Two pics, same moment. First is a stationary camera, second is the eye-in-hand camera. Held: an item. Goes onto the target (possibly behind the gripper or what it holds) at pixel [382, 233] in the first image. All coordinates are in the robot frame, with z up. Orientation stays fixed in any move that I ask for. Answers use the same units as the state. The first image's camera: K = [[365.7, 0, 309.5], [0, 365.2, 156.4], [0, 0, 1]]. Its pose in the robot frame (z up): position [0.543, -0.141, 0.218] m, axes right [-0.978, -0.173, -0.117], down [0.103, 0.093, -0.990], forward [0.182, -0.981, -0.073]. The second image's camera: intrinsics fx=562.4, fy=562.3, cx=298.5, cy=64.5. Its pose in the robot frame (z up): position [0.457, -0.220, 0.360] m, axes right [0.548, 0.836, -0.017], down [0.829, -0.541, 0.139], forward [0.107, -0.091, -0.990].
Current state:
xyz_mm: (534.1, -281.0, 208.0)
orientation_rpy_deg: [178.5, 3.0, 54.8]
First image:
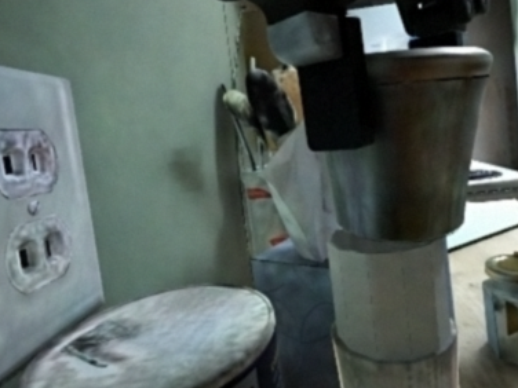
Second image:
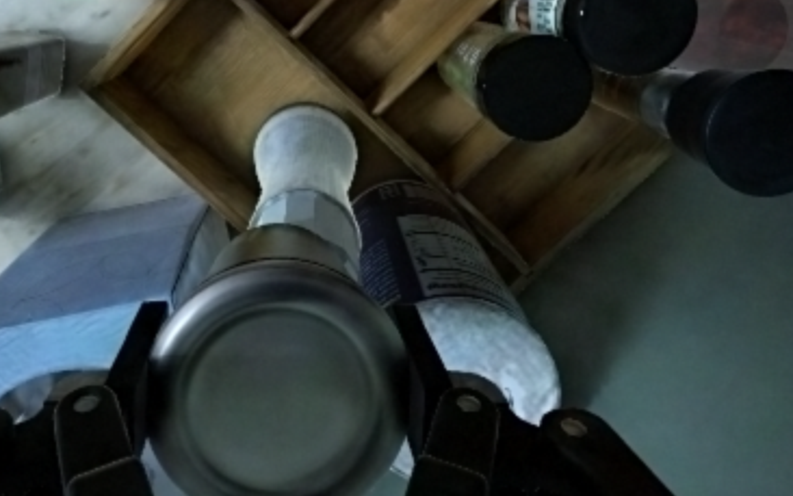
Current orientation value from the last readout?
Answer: [178.5, 3.0, 54.8]
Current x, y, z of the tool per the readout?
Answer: (534.1, -281.0, 208.0)
